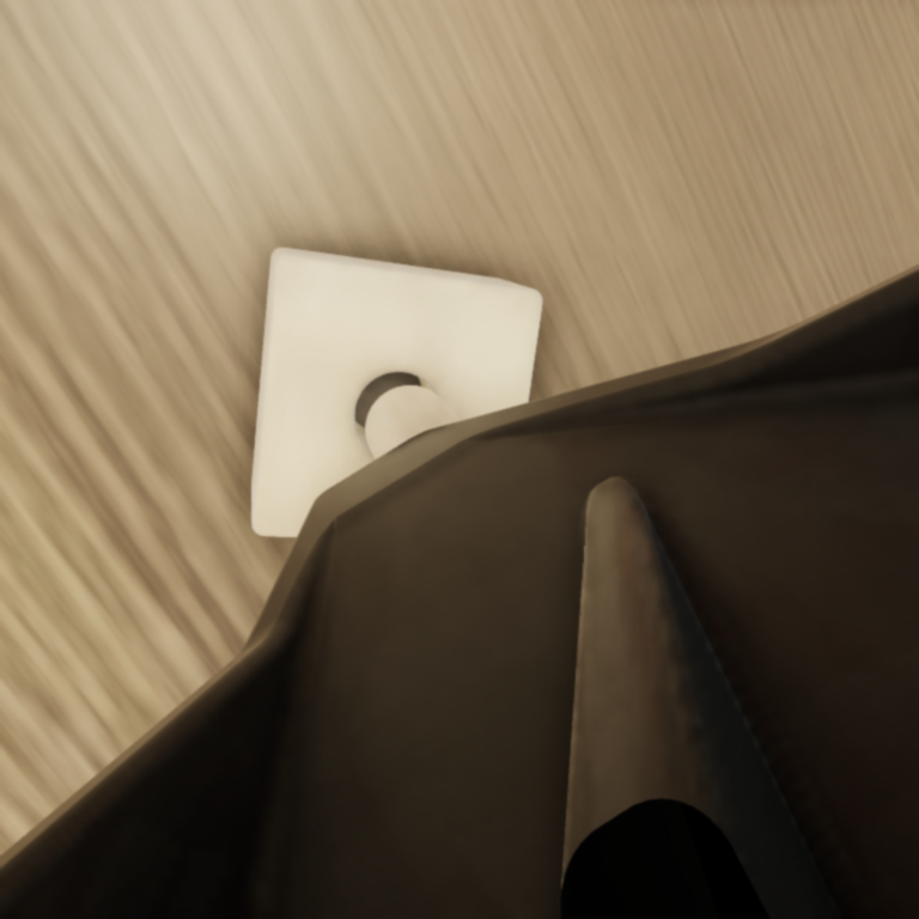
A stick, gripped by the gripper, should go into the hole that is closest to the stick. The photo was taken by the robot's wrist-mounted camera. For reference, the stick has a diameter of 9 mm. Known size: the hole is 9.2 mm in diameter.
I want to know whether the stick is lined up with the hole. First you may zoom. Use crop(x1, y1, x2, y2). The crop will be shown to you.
crop(300, 310, 490, 500)
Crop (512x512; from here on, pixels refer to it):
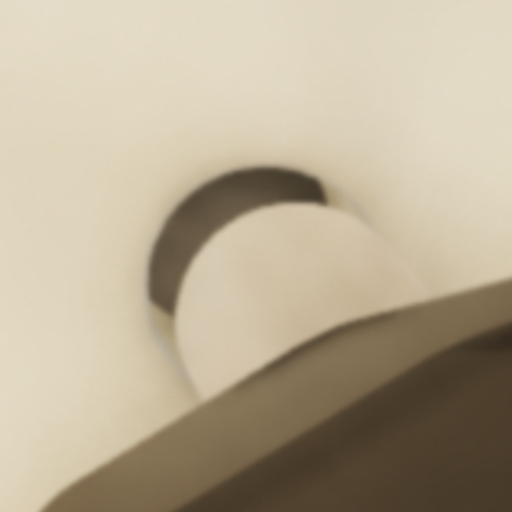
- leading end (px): [290, 313]
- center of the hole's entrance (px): [267, 286]
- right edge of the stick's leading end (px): [404, 306]
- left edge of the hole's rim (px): [146, 291]
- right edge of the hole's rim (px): [385, 281]
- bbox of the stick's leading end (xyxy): [173, 199, 404, 423]
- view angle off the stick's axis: 20°

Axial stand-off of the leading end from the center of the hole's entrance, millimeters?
Hard to tell from nearly end-on: probably 0 to 9 mm. A look from the side would help.
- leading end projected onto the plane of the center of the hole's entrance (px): [273, 289]

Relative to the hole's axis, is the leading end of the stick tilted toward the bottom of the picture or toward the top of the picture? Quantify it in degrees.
5° up

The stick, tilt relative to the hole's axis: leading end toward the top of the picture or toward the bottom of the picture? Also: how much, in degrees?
5° up

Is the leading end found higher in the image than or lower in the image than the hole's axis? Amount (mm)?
0 mm

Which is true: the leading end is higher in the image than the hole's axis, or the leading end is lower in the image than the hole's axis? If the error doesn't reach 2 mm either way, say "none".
none
